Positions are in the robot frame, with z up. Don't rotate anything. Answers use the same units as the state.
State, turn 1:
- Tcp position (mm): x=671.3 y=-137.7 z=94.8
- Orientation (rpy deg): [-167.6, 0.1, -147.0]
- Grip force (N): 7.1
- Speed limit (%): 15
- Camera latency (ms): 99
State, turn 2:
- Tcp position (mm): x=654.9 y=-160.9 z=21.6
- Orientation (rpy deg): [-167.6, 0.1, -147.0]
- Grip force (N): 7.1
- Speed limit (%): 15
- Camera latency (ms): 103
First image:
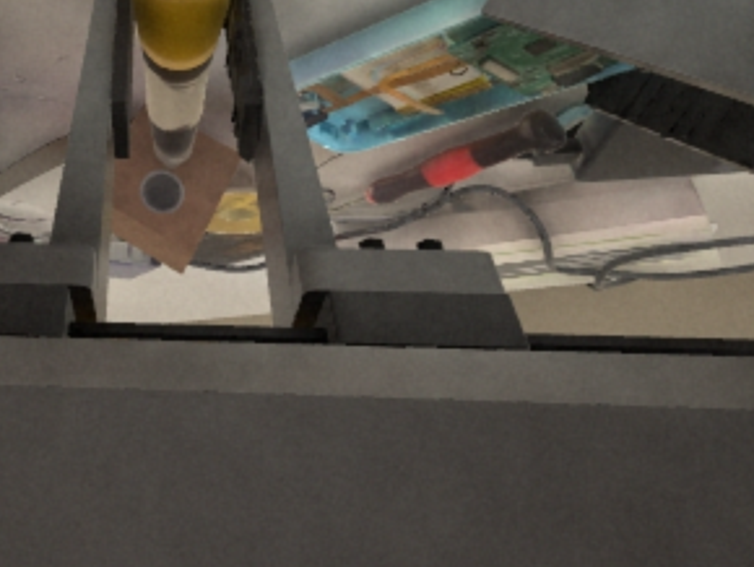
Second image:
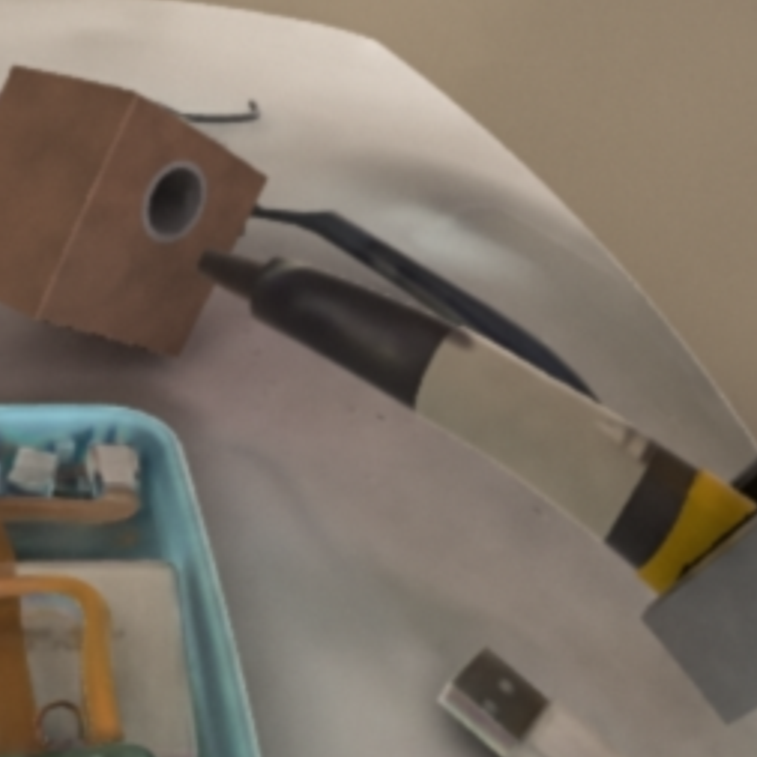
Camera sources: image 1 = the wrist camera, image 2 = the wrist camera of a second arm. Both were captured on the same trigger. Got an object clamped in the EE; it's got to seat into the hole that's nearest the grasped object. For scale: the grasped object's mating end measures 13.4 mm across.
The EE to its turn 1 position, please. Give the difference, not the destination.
x=16.4 y=23.2 z=73.2
